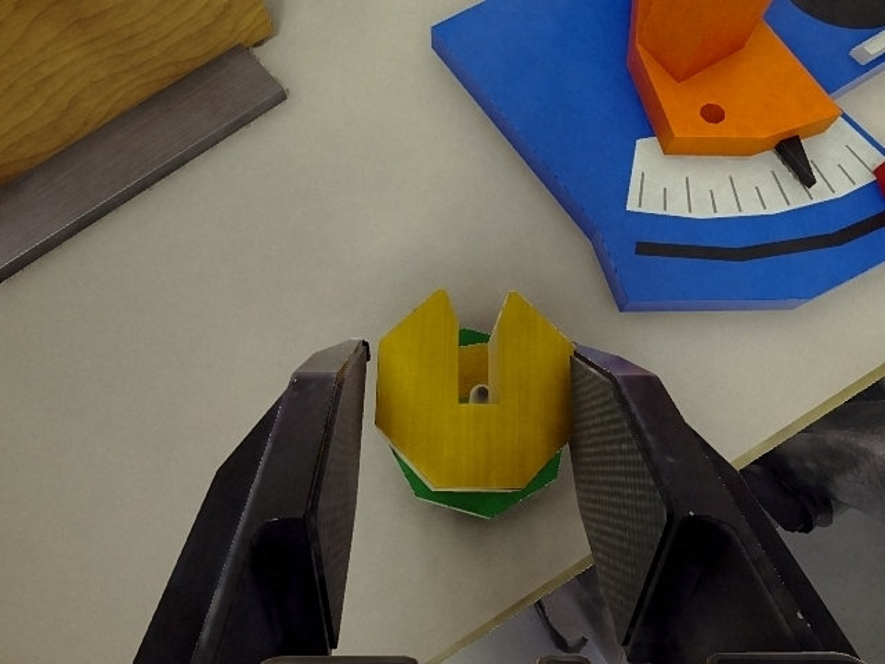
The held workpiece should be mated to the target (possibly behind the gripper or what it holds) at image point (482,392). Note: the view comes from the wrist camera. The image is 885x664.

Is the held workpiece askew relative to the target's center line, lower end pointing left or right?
Left
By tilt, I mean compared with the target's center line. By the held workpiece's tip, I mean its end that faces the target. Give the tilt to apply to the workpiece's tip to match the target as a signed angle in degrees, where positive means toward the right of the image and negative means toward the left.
+4°
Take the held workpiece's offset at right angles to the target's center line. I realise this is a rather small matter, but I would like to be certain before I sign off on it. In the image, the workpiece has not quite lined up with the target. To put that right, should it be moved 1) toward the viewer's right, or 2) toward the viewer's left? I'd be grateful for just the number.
1
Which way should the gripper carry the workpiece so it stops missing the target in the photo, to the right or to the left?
It should carry it to the right.
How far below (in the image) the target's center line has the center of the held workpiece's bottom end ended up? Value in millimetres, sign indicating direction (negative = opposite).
5.8
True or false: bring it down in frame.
False
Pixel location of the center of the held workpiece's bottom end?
(470, 397)
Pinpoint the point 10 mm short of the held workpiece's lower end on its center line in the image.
(476, 387)
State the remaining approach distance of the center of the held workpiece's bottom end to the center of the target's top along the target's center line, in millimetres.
Hard to tell when looking along the axis: about 10 to 25 mm. A look from the side would help.
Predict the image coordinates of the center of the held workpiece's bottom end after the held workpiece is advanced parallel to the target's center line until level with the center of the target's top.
(467, 417)
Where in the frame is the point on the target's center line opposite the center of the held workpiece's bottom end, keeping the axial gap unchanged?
(487, 369)
